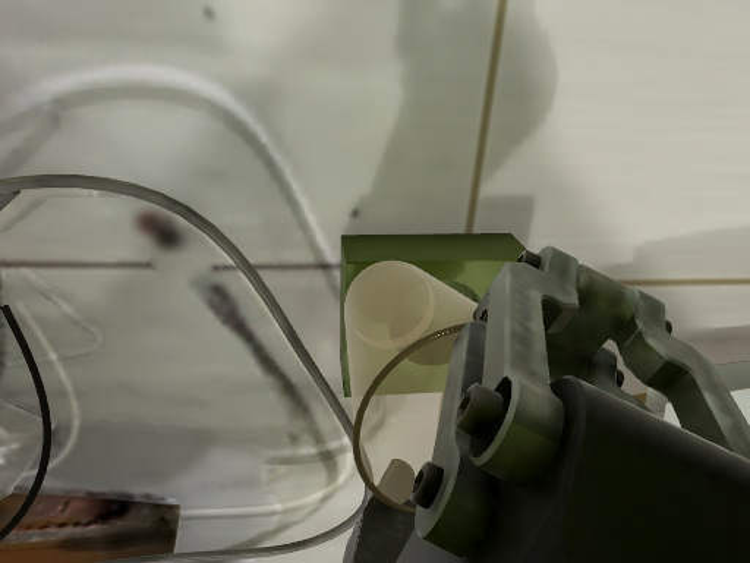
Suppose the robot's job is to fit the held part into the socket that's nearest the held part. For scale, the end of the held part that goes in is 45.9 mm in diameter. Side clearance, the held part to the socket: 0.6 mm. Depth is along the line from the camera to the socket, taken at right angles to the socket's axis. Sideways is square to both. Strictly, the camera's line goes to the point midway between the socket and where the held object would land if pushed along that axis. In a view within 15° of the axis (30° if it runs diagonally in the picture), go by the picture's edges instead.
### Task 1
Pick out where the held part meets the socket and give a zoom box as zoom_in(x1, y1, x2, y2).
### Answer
zoom_in(270, 90, 630, 450)
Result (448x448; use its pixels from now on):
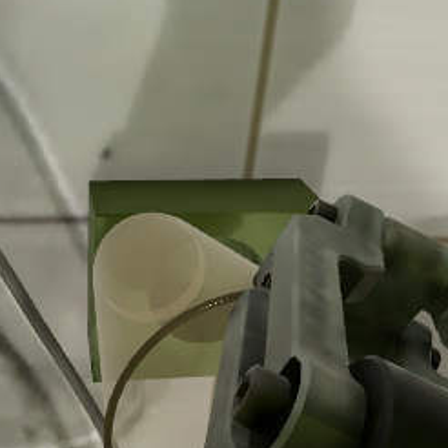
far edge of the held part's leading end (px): (165, 307)
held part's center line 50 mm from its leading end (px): (188, 330)
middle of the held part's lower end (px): (147, 263)
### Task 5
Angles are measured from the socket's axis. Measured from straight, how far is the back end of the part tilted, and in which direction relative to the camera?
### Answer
3°, toward the camera
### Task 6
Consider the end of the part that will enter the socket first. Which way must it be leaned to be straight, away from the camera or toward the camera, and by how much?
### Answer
Toward the camera, 3°
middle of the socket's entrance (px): (209, 292)
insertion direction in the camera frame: [-0.12, -0.44, 0.89]
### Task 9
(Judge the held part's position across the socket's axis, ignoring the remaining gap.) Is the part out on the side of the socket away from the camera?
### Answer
No
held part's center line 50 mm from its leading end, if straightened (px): (172, 344)
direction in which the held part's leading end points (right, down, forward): [-0.22, -0.35, 0.91]
